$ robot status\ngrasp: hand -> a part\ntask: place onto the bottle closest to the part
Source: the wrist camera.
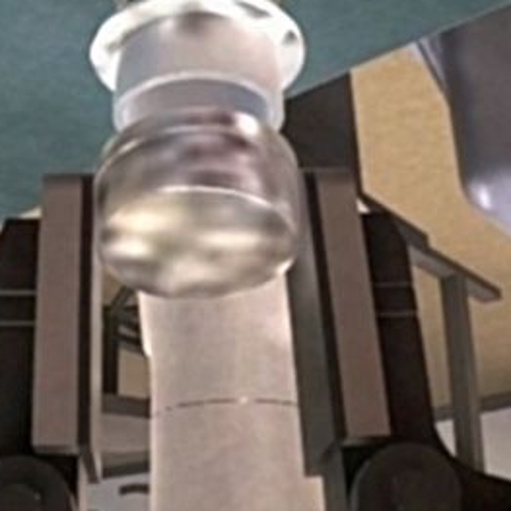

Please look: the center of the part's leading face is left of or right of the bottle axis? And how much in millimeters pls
left, 0.5 mm
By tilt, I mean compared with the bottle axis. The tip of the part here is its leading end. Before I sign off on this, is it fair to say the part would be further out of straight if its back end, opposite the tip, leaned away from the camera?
No
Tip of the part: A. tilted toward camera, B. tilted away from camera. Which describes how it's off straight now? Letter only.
B
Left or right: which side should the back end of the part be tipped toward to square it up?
Left
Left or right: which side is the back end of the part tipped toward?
Right
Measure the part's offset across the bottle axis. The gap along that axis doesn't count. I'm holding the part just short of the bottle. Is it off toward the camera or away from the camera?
It's off toward the camera.
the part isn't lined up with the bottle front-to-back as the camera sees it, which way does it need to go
back, away from the camera
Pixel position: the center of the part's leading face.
(195, 176)
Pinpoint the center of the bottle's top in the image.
(198, 121)
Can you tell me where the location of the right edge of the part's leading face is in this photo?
(296, 172)
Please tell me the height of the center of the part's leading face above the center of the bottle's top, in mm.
10.3 mm
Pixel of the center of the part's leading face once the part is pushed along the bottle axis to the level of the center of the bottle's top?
(194, 112)
